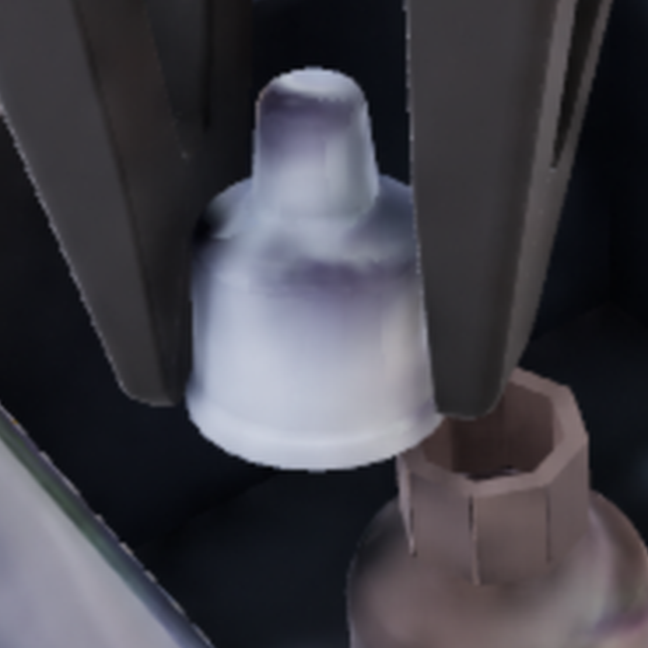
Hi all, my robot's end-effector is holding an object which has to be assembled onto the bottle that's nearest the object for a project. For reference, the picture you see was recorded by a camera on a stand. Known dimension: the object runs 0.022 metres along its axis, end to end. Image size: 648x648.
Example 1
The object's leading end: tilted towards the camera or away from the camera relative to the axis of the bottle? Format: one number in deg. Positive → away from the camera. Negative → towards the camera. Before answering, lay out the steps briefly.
Leading end at x=316, y=400
20 mm back along its center line: x=310, y=113
If it were straight, that would be at x=287, y=149
The difference has a component of 40.0 px away from the camera
At about 10.15 px/mm, that's 40.0 / 10.15 = 3.9 mm
Its back end leans asin(3.9 / 20) = 11° that way, so its leading end points towards the camera
So: -11

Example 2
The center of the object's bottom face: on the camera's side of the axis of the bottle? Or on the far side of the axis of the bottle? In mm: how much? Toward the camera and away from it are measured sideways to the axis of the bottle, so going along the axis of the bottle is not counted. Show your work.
Leading end at x=316, y=400, bottle at x=490, y=429
Gap along the axis ≈ 6.4 mm
Pushed straight on, it lands at x=324, y=472
Its miss has a component of 30.1 px towards the camera
Scale that way ≈ 10.6 px/mm
Offset = 30.1 / 10.6 = 2.8 mm
So: camera's side, 2.8 mm

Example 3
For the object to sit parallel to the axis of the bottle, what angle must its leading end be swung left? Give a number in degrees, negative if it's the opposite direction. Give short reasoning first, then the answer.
Leading end at x=316, y=400
20 mm back along its center line: x=310, y=113
If it were straight, that would be at x=287, y=149
The difference has a component of 23.9 px right
At about 16.99 px/mm, that's 23.9 / 16.99 = 1.4 mm
Its back end leans asin(1.4 / 20) = 4° that way, so its leading end points left
So: -4

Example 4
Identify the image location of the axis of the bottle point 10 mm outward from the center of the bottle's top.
x=483, y=314

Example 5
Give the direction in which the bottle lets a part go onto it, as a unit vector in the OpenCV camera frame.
[0.13, 0.74, 0.66]

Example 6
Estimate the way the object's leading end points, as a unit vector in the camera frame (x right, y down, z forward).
[0.05, 0.86, 0.51]

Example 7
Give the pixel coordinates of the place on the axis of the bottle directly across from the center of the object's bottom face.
x=486, y=356
